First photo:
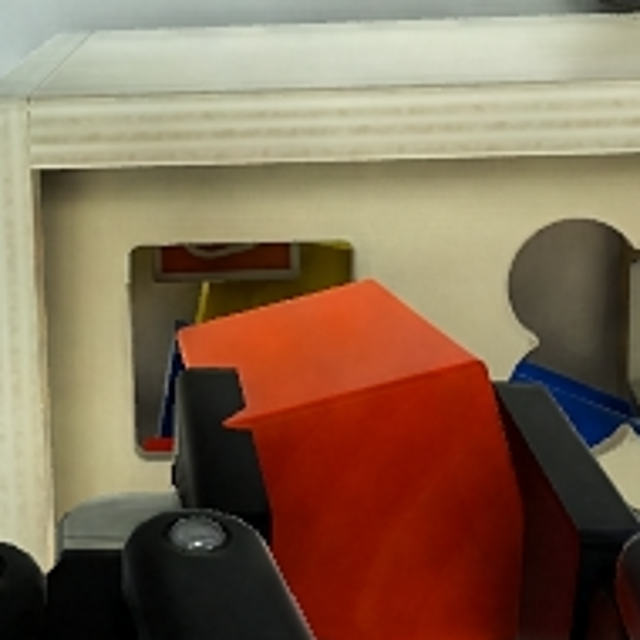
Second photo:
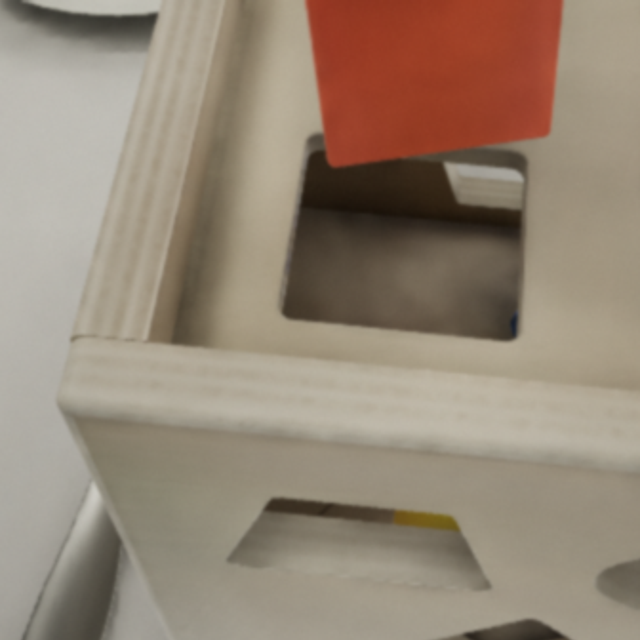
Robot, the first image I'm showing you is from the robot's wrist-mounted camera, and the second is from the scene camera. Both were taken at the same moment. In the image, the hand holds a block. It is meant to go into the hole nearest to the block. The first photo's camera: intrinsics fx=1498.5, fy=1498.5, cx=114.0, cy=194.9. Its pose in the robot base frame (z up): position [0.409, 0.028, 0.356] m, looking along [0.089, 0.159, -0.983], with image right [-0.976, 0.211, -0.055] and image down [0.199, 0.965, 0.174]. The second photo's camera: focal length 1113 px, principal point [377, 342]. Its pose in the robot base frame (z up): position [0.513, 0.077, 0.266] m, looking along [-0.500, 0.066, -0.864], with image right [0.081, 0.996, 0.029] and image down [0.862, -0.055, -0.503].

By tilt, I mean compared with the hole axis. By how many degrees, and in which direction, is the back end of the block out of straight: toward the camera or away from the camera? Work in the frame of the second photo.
4°, away from the camera

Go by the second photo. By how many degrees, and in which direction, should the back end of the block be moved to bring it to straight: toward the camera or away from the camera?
4°, toward the camera

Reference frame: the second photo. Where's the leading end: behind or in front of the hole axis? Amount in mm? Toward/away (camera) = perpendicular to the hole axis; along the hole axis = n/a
behind, 7.4 mm

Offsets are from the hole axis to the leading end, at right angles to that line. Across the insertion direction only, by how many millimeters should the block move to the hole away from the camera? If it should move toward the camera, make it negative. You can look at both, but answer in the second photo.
-7.4 mm

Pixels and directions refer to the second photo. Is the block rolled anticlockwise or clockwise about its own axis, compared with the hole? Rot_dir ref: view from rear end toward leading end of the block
anticlockwise

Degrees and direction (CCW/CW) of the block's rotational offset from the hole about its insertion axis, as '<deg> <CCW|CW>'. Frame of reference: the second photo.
14 CCW

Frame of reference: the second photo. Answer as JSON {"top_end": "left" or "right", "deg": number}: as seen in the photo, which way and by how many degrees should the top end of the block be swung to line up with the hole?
{"top_end": "right", "deg": 5}

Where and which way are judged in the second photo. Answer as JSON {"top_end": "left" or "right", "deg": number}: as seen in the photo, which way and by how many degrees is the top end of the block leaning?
{"top_end": "left", "deg": 5}

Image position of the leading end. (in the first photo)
[301, 401]

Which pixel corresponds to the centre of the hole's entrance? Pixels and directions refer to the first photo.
[243, 352]

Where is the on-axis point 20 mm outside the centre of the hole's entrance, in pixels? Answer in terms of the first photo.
[247, 391]

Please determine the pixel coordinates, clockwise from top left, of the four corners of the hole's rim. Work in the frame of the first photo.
[127, 245], [354, 240], [356, 458], [134, 461]

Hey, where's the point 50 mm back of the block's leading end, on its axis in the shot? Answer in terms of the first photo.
[361, 503]

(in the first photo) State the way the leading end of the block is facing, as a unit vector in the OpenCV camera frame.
[0.00, -0.08, 1.00]

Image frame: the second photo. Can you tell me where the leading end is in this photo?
[423, 79]

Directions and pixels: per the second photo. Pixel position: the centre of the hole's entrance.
[408, 231]

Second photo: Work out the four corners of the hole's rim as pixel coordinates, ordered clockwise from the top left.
[308, 132], [528, 153], [520, 342], [276, 318]

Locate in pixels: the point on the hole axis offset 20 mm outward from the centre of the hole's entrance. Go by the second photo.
[416, 144]

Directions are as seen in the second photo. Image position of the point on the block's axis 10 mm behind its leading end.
[421, 19]

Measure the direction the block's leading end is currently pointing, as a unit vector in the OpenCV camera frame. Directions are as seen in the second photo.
[0.06, 0.56, 0.83]

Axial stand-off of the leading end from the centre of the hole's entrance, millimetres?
24.6 mm

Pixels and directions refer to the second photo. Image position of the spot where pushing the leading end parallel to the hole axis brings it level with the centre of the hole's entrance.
[413, 192]

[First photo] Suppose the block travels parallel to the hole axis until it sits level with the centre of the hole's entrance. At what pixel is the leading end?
[291, 352]
